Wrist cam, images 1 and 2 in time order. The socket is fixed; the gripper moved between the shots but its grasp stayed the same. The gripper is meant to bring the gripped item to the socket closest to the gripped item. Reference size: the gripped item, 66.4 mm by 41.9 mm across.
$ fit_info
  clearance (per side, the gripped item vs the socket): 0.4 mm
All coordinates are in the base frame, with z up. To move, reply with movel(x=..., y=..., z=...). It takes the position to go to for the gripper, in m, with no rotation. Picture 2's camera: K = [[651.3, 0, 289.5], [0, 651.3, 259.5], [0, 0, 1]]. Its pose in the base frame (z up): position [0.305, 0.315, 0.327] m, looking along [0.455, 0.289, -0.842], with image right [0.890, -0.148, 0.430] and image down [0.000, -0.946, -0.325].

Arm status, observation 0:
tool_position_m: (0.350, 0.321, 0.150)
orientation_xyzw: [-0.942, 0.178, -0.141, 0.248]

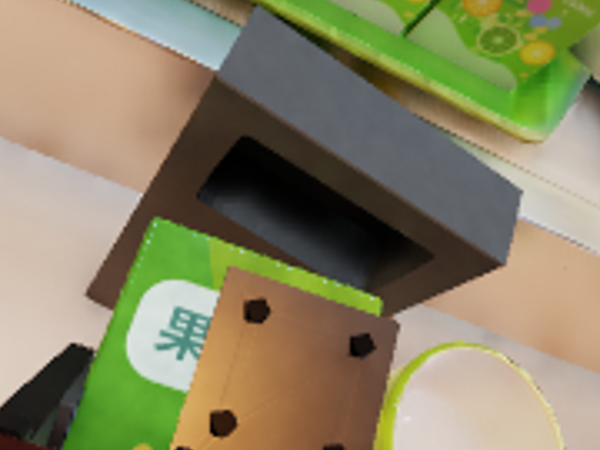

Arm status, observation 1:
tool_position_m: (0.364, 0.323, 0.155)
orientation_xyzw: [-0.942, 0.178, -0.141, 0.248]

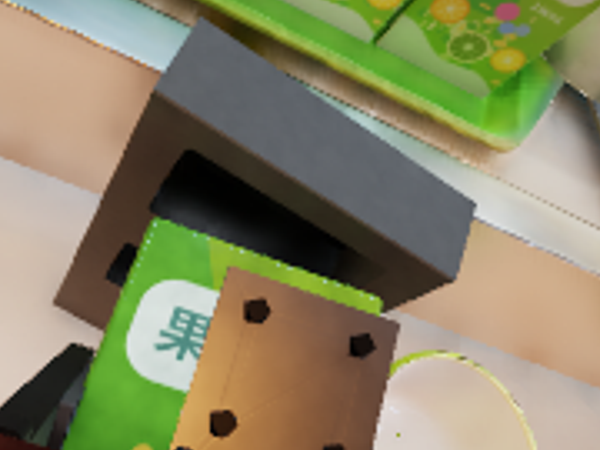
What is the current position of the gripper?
(0.364, 0.323, 0.155)
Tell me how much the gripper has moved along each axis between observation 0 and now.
(0.014, 0.002, 0.005)
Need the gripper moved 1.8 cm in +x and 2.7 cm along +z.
movel(x=0.382, y=0.323, z=0.182)
